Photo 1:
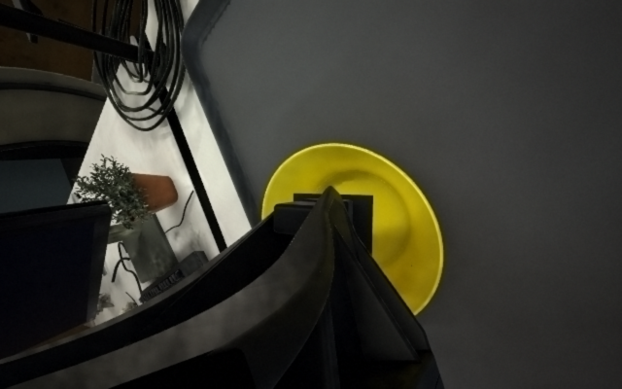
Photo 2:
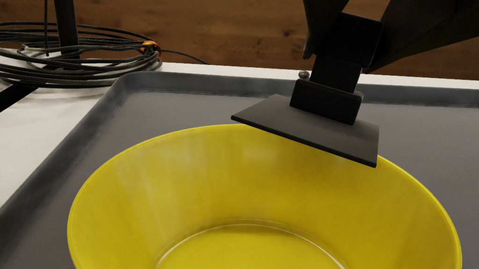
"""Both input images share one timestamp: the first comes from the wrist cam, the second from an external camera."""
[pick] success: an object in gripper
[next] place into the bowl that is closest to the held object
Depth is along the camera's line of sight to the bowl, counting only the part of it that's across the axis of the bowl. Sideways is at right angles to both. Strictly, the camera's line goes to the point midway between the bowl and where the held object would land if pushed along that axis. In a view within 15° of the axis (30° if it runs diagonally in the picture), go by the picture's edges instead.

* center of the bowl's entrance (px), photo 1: [331, 240]
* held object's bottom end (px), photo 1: [330, 242]
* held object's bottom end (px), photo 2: [314, 125]
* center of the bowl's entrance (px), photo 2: [262, 195]
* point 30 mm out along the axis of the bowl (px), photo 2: [267, 141]
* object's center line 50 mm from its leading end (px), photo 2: [347, 18]
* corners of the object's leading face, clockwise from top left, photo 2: [230, 119], [274, 96], [378, 129], [375, 168]
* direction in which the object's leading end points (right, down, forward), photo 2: [-0.23, 0.92, 0.31]
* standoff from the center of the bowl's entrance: 35.4 mm
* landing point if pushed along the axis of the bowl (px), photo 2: [305, 188]
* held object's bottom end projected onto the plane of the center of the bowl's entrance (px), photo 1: [348, 226]
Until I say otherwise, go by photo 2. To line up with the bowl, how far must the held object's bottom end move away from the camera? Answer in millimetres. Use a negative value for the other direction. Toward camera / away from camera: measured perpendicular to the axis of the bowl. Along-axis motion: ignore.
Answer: -12.5
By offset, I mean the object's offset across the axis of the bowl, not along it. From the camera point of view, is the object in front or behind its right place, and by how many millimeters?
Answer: Behind, 12.5 mm
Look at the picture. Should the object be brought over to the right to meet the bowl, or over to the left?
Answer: left
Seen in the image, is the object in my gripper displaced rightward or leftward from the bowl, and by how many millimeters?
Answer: Rightward, 20.8 mm
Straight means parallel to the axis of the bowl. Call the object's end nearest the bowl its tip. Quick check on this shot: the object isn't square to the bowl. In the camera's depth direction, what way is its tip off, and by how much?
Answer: Toward the camera, 8°
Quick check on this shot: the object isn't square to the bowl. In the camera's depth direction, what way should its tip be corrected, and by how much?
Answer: Away from the camera, 8°
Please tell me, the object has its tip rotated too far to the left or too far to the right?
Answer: Too far to the left.
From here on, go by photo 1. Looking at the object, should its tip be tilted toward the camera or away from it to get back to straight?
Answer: toward
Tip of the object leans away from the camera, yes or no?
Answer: Yes
